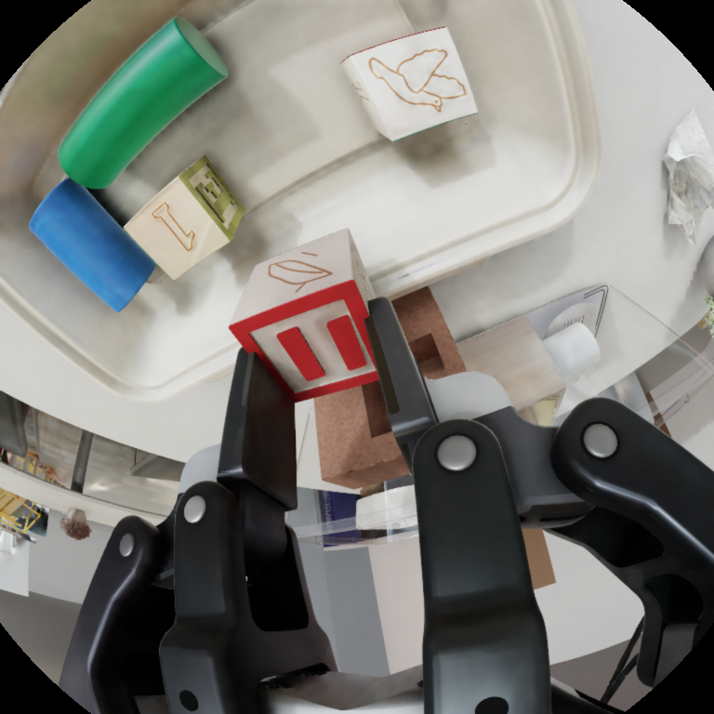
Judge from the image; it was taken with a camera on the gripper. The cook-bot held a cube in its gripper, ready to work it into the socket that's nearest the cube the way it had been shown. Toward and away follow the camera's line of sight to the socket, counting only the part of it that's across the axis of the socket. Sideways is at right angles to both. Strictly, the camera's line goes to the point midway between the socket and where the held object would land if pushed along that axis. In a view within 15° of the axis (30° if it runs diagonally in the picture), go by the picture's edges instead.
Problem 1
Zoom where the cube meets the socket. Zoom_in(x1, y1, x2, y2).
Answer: zoom_in(190, 260, 480, 550)
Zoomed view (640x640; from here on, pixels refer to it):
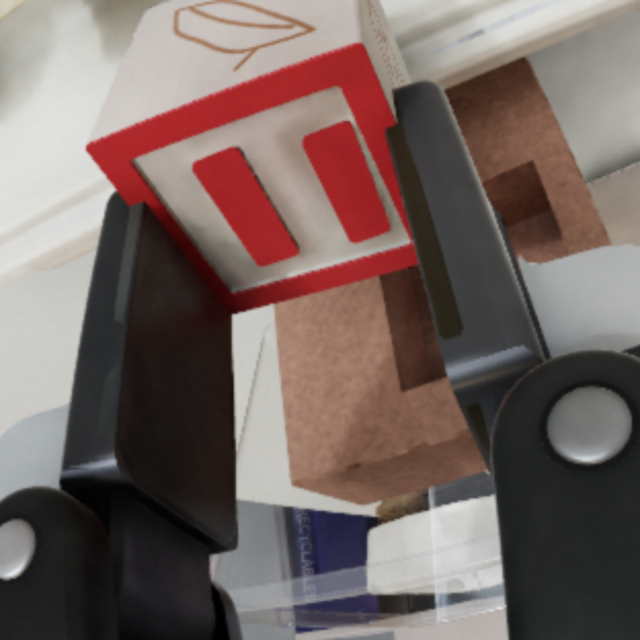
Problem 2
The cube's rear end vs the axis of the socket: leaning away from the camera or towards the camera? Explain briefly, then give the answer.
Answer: If it were straight, the cube would be seen about 45° from end-on
It's seen about 50° from end-on
Its rear end leans 50 - 45 = 5° away from the camera, so its leading end points towards the camera
So: away
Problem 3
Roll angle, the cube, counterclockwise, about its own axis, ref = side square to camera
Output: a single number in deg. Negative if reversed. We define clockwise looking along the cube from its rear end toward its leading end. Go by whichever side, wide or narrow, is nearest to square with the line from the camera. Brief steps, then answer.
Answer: Across its leading end, its midline runs from (230, 234) to (434, 172)
Square to the camera, that would run from (232, 257) to (424, 151)
So it's rolled about 19° clockwise
So: -19
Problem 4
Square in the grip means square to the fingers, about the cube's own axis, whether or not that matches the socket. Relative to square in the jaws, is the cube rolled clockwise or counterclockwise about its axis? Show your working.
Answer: Across its leading end, its midline runs from (230, 234) to (434, 172)
Square in the fingers, that would run from (229, 240) to (432, 166)
So it's rolled about 5° clockwise
So: clockwise
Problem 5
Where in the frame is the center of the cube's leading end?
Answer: (328, 204)
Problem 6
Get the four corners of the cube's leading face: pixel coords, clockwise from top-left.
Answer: (238, 166), (421, 107), (450, 256), (220, 318)
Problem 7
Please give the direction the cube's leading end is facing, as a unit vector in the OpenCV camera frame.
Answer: [0.33, 0.67, 0.67]
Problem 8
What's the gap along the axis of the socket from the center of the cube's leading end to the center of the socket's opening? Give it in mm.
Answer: 37.6 mm
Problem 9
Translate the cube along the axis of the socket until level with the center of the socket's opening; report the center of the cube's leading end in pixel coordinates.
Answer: (437, 309)
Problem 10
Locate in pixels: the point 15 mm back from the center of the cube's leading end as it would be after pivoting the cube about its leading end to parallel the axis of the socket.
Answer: (264, 142)
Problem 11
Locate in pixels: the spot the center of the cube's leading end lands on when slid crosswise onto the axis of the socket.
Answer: (373, 155)
